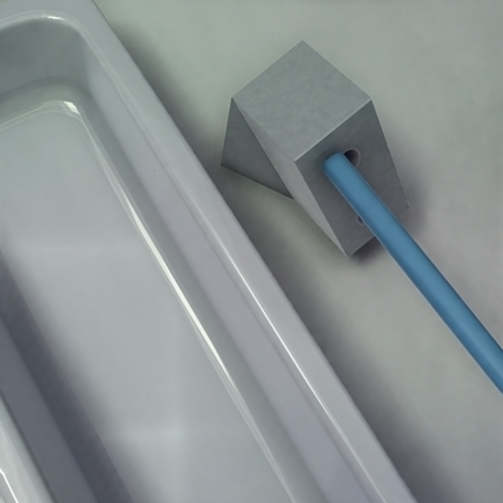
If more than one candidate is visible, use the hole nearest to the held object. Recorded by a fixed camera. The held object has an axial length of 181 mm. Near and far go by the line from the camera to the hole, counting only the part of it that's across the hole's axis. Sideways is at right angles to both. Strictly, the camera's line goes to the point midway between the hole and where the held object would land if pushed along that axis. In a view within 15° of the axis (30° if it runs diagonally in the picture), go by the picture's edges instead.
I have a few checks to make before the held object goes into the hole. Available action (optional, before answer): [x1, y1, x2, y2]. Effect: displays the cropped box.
[270, 120, 440, 290]
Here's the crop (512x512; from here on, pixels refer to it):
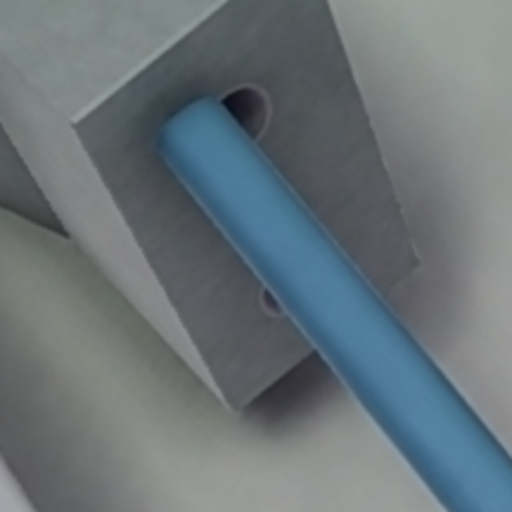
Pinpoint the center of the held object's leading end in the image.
x=187, y=125
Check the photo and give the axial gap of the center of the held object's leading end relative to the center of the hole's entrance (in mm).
2 mm
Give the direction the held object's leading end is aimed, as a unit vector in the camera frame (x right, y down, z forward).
[-0.47, -0.71, 0.52]
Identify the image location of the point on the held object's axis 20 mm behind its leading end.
x=303, y=268
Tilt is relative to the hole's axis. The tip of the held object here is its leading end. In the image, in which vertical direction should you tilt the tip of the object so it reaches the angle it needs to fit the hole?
Down
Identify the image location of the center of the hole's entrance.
x=229, y=128
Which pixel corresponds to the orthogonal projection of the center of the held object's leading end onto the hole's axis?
x=240, y=139
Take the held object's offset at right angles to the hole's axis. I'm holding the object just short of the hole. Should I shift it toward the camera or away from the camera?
I should shift it away from the camera.
